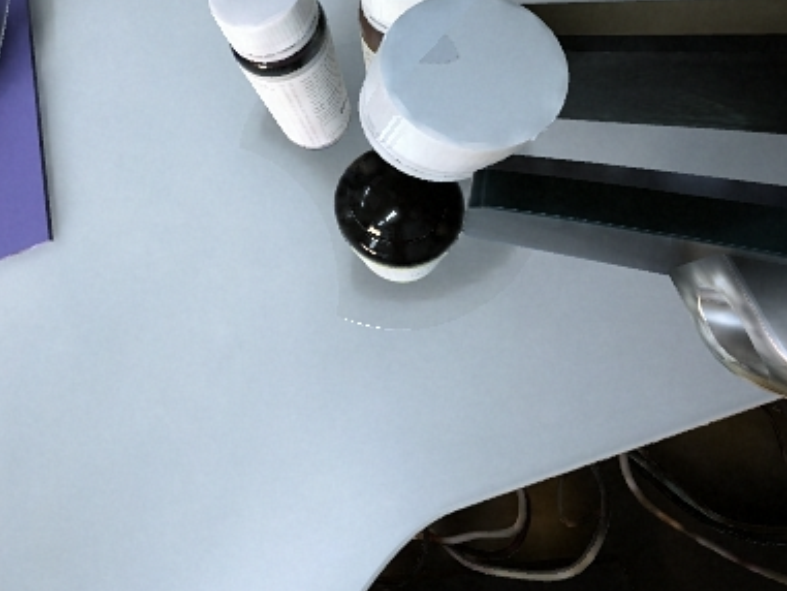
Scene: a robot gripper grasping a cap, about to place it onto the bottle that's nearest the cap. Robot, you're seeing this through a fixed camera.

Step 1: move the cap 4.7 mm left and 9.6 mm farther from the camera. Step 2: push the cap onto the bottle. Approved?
Not yet. That move goes the wrong way. Swing the cap's upper end 13 degrees left, pivoting on its leading end. Move the cap 4.7 mm left and 9.6 mm closer to the camera. Then guide it straight on.
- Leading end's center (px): (434, 109)
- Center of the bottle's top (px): (395, 193)
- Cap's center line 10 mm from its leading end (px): (460, 79)
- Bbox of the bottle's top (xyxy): [347, 148, 447, 240]
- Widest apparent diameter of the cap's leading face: 158 px
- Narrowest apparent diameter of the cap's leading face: 136 px
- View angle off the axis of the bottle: 12 degrees
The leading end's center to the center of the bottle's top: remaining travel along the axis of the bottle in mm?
Can't tell exactly from nearly end-on: about 9 to 20 mm. A side view would settle it.
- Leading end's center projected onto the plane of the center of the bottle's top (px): (429, 141)
